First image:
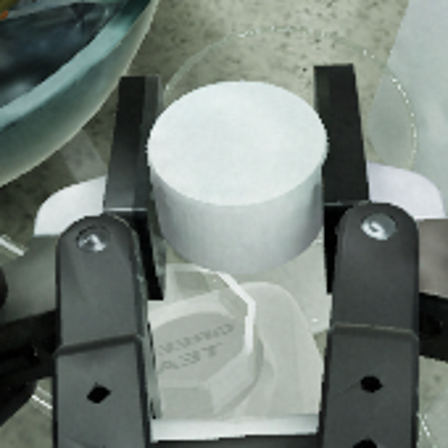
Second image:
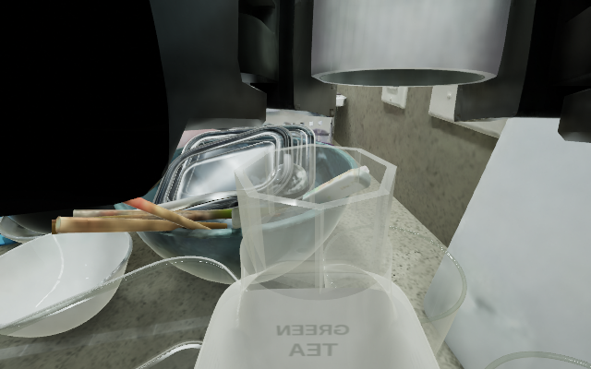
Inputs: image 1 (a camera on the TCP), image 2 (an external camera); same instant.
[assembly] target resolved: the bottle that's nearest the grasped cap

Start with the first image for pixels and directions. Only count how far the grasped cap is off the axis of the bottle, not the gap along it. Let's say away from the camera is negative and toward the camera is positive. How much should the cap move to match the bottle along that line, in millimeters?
+15.5 mm

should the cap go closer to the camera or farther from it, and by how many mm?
closer to the camera, 15.5 mm

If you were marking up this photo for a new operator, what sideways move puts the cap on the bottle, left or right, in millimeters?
Left, 12.5 mm

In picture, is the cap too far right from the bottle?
Yes

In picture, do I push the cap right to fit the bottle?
No

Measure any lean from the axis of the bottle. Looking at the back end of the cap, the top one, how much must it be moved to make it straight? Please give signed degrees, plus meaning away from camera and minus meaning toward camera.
-11.6°
